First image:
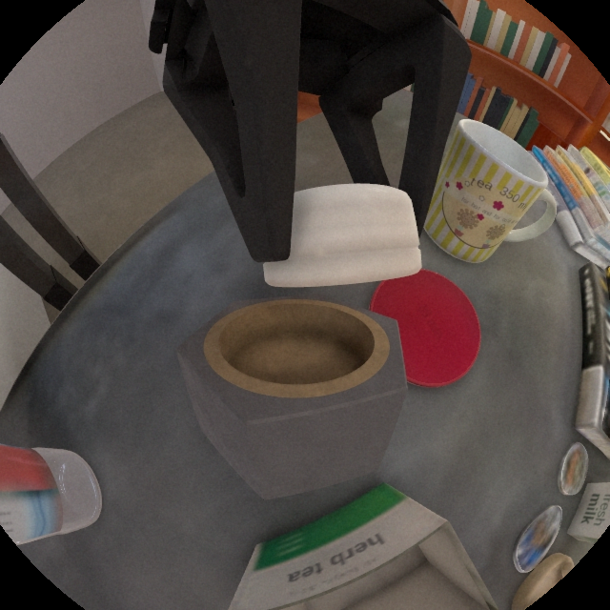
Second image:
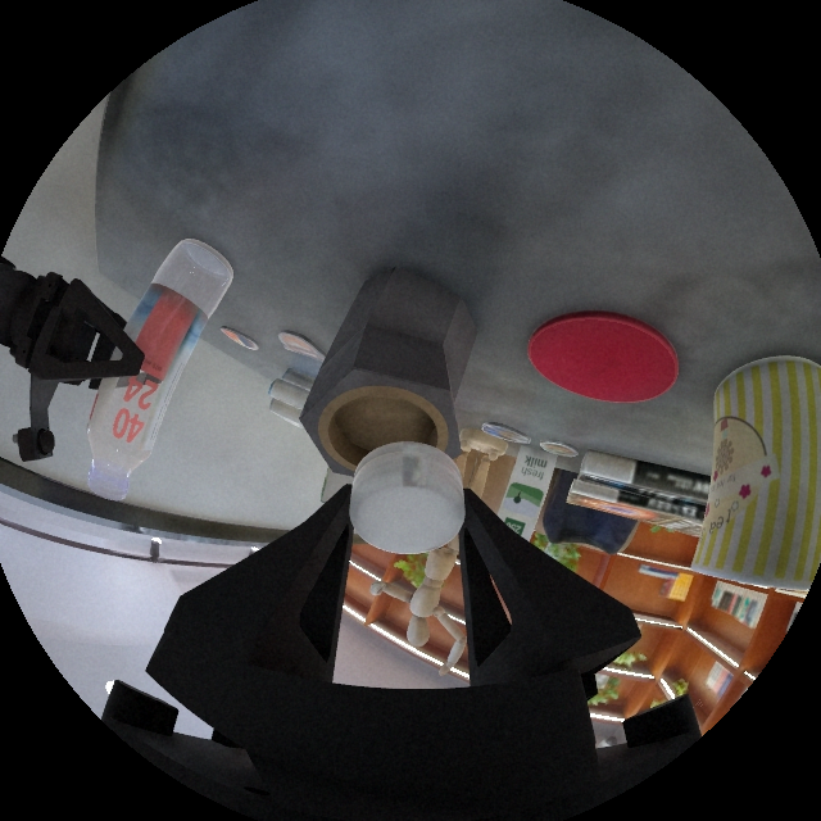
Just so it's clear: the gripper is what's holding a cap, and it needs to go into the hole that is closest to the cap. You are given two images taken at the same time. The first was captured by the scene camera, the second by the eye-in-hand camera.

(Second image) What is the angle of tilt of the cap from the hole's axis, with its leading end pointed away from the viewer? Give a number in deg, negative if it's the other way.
+14
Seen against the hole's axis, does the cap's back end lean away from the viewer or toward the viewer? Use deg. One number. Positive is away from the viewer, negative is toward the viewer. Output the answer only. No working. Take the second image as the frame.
-14
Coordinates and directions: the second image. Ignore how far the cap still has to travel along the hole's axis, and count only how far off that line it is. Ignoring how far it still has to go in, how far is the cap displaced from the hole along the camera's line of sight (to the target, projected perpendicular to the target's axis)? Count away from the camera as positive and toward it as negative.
+6.1 mm
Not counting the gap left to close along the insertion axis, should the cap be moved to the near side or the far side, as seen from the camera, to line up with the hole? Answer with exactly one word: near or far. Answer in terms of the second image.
near
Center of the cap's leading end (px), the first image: (343, 275)
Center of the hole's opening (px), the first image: (296, 333)
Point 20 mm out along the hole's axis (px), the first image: (296, 267)
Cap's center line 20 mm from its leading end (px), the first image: (335, 202)
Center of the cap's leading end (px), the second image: (407, 484)
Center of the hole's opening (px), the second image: (382, 438)
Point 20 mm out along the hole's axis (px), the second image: (378, 477)
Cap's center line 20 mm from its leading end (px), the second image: (407, 522)
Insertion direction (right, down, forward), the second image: [0.01, -0.65, 0.76]
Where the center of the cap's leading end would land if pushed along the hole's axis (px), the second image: (408, 450)
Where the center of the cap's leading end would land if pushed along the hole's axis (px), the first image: (339, 334)
